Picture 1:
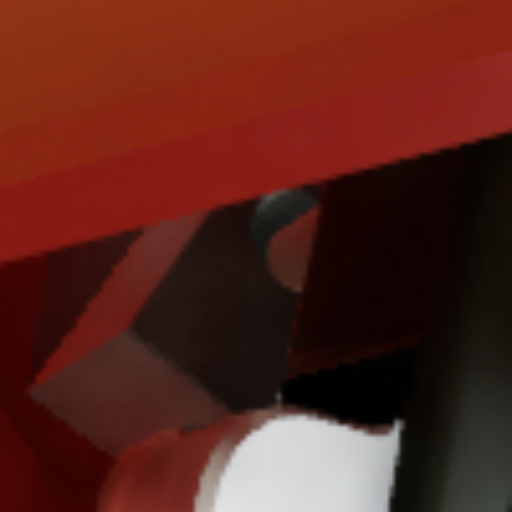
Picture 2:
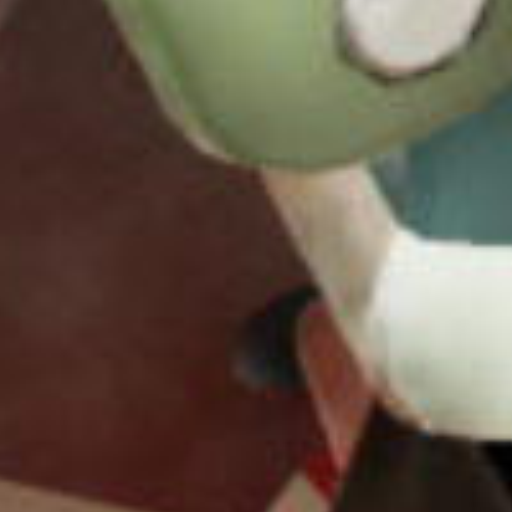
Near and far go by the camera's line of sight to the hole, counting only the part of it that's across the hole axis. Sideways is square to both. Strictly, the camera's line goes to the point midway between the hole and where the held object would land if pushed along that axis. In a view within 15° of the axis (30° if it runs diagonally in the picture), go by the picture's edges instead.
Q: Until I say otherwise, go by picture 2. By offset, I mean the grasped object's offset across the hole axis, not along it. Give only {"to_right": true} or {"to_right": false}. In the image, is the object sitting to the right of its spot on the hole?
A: {"to_right": true}

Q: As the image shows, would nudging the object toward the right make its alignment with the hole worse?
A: Yes

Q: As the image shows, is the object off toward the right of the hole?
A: Yes

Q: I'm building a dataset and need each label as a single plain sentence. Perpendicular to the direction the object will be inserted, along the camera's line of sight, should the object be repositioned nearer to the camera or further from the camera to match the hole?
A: It should be repositioned further from the camera.

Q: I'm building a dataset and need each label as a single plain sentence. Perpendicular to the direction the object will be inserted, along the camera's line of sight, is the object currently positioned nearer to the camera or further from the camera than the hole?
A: It is positioned nearer to the camera.

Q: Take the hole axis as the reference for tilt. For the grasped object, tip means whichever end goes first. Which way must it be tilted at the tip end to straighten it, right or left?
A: left

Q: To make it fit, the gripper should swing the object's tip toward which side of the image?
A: Left

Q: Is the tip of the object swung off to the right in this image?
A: Yes.
